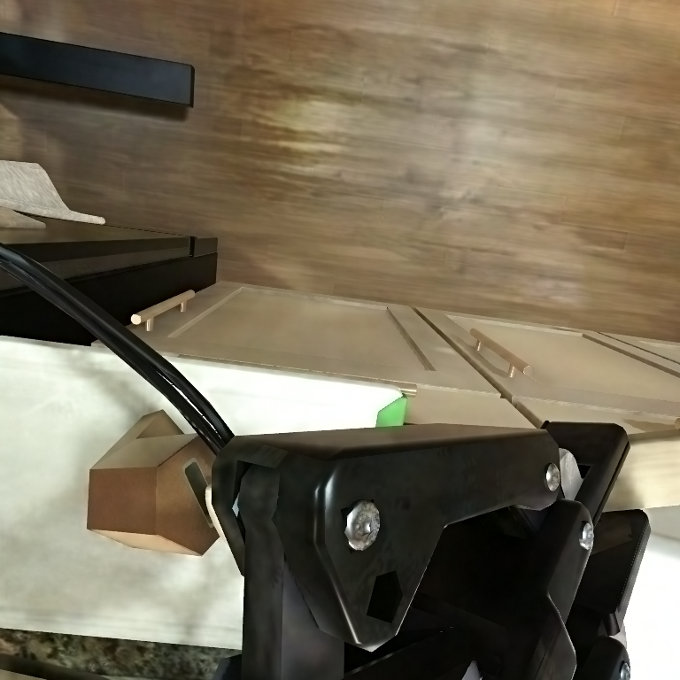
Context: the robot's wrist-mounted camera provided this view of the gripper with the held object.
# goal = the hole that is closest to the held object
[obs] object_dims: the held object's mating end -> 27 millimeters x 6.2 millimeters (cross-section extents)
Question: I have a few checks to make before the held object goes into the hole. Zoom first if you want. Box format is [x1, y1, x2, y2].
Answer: [110, 450, 280, 620]
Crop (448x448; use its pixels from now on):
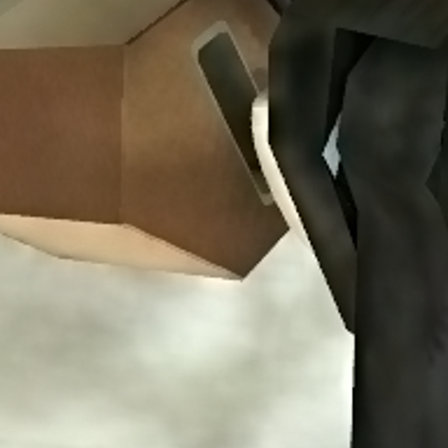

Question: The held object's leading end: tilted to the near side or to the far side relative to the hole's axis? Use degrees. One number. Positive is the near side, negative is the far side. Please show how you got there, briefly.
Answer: Leading end at (274, 170)
10 mm back along its center line: (325, 165)
If it were straight, that would be at (319, 172)
The difference has a component of 6.8 px to the far side
At about 4.92 px/mm, that's 6.8 / 4.92 = 1.4 mm
Its back end leans asin(1.4 / 10) = 8° that way, so its leading end points to the near side
Final answer: 8

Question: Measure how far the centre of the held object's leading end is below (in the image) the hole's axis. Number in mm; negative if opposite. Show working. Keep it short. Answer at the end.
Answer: Leading end at (274, 170), hole at (244, 113)
Gap along the axis ≈ 12.2 mm
Pushed straight in, it lands at (222, 168)
Its miss has a component of 55.8 px toward the bottom of the picture
Scale that way ≈ 6.58 px/mm
Offset = 55.8 / 6.58 = 8.5 mm
Final answer: 8.5

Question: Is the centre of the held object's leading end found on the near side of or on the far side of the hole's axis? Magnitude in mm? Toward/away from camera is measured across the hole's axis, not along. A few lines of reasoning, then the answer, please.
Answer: Leading end at (274, 170), hole at (244, 113)
Gap along the axis ≈ 12.2 mm
Pushed straight in, it lands at (222, 168)
Its miss has a component of 14.7 px to the near side
Scale that way ≈ 4.93 px/mm
Offset = 14.7 / 4.93 = 3.0 mm
Final answer: 3.0 mm to the near side

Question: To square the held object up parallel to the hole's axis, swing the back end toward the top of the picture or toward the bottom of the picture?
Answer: down

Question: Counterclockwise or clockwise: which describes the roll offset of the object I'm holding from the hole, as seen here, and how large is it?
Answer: Clockwise, 4°.

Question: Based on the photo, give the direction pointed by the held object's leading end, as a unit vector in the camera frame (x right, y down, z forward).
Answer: [-0.90, 0.23, 0.38]

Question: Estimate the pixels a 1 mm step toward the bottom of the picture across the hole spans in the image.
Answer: 6.4

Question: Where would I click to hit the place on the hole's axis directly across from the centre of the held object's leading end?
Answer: (295, 113)
